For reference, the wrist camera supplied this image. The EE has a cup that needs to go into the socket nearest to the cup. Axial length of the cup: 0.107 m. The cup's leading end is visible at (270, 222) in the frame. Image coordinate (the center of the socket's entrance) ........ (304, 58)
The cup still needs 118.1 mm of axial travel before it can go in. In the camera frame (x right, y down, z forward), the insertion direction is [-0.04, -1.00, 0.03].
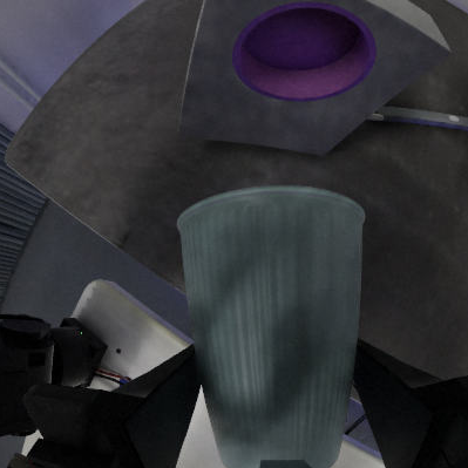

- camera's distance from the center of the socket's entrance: 20.9 cm
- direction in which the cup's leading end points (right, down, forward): [-0.04, -1.00, 0.03]
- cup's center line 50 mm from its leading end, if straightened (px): (275, 335)
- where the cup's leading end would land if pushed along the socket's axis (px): (261, 48)
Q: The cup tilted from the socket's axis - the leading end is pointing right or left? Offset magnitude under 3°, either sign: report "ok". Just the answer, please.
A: ok
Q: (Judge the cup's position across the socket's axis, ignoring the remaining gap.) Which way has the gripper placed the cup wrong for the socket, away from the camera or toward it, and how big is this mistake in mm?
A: Toward the camera, 12.8 mm.
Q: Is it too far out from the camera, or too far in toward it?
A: Too far in toward the camera, 12.8 mm.
